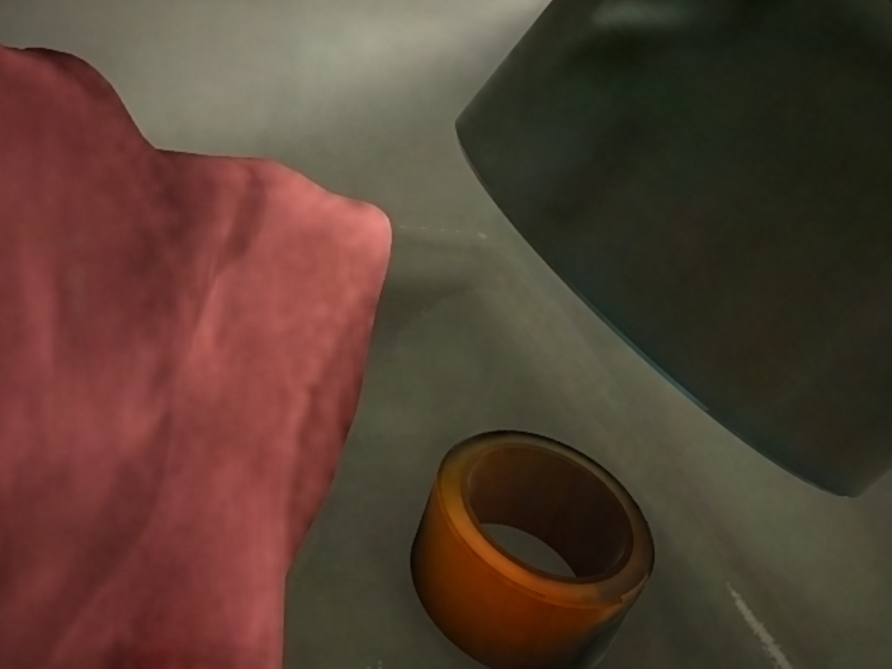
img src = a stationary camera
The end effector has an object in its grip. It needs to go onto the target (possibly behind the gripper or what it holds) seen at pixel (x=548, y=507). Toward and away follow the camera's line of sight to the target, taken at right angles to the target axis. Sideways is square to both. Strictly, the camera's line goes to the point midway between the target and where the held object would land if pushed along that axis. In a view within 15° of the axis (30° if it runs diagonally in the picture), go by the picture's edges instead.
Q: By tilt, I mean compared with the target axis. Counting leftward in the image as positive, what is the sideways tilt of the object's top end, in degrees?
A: -20°
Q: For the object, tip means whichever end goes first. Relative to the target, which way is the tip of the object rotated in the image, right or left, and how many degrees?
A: Left, 20 degrees
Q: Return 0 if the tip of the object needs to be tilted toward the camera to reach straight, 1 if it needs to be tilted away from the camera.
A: 1
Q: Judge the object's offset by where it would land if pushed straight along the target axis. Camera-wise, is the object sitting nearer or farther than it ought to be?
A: nearer
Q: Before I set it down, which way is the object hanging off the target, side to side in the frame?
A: Right
